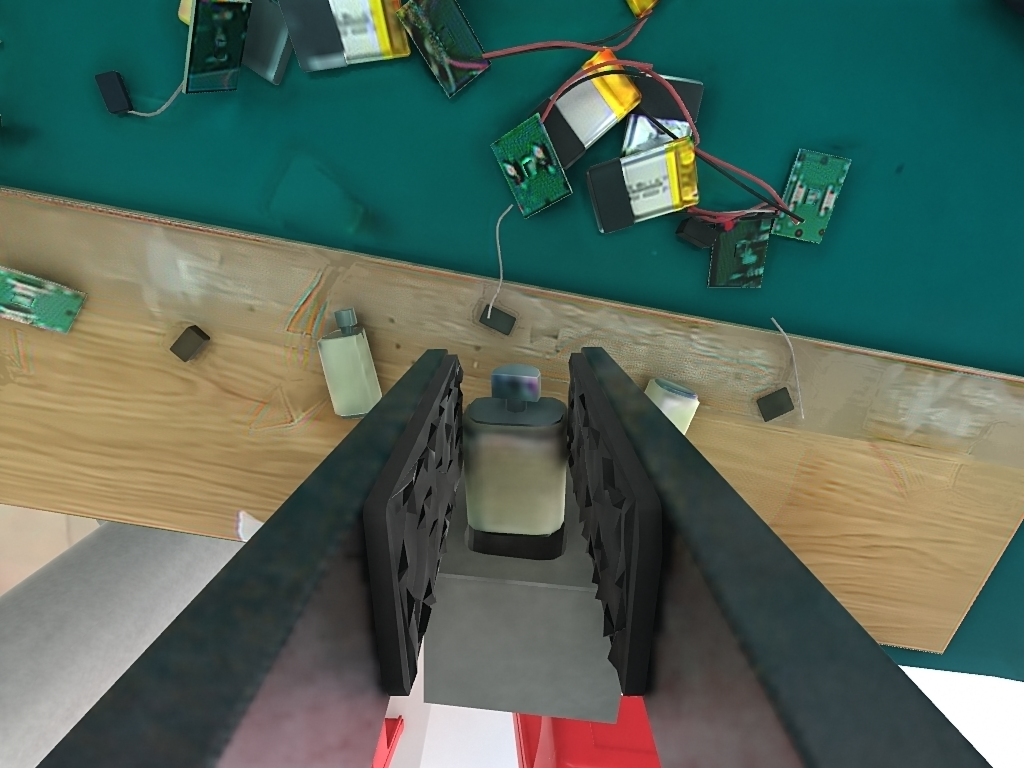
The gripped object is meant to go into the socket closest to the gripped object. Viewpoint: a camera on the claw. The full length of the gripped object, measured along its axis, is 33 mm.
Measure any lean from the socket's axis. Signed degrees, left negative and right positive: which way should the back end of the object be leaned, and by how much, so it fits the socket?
+4°
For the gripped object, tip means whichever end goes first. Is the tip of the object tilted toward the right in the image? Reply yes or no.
yes
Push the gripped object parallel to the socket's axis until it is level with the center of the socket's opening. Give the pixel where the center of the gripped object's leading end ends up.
x=515, y=529
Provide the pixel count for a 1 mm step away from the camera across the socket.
3.0
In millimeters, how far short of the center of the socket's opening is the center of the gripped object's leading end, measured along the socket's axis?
2 mm
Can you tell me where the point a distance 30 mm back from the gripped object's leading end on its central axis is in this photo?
x=515, y=390
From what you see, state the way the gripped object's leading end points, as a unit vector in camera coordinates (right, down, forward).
[0.01, 0.92, 0.40]
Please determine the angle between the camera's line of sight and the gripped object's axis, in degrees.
50 degrees
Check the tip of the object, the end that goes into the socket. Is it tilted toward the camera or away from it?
Away from it
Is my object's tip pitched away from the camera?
Yes.
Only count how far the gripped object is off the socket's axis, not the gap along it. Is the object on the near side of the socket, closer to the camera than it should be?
No
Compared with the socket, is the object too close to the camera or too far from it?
Too far
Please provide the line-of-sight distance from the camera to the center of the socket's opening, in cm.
10.3 cm
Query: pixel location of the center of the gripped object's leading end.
x=516, y=519
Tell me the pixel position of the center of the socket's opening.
x=516, y=535
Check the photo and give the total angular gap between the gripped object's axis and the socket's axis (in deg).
7 degrees
